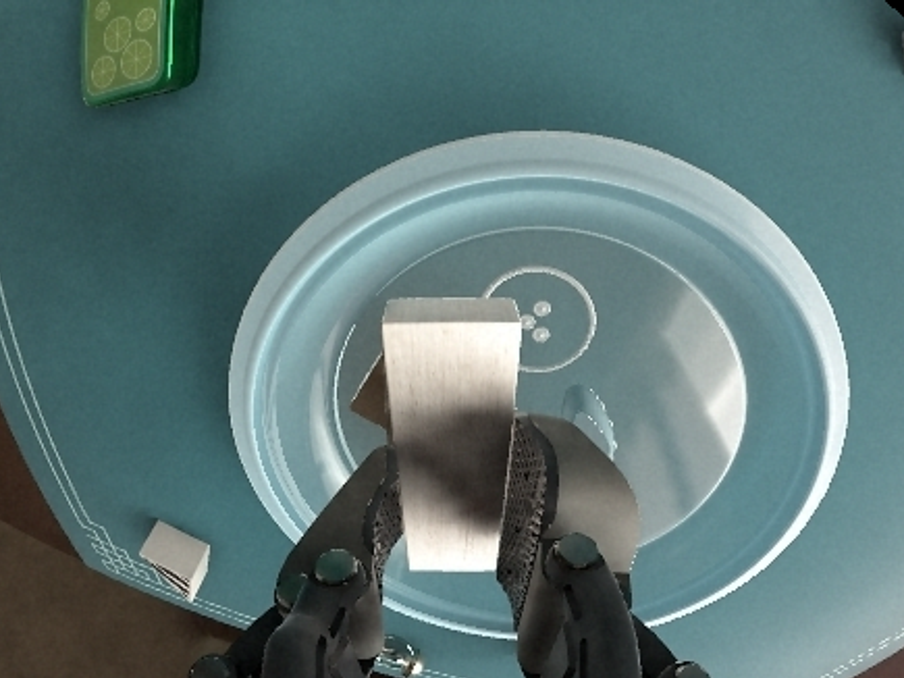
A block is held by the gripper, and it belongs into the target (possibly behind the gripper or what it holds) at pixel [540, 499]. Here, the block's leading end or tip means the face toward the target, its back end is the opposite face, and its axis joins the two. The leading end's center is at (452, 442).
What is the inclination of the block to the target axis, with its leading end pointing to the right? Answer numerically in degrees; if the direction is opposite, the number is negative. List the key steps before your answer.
Leading end at (452, 442)
10 mm back along its center line: (452, 465)
If it were straight, that would be at (447, 465)
The difference has a component of 4.7 px to the right
At about 3.6 px/mm, that's 4.7 / 3.6 = 1.3 mm
Its back end leans asin(1.3 / 10) = 7° that way, so its leading end points to the left
Answer: -7
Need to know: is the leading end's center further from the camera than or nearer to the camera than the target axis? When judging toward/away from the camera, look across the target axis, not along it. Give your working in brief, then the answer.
Leading end at (452, 442), target at (540, 499)
Gap along the axis ≈ 9.7 mm
Pushed straight in, it lands at (456, 422)
Its miss has a component of 70.4 px nearer to the camera
Scale that way ≈ 2.25 px/mm
Offset = 70.4 / 2.25 = 31.3 mm
Answer: Nearer
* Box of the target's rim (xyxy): [251, 179, 827, 636]
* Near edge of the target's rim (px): (581, 176)
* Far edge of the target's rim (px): (512, 634)
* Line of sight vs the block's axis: 40°
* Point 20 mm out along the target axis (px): (540, 544)
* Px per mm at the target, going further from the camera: 2.0
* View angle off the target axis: 47°
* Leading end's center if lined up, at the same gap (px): (540, 520)
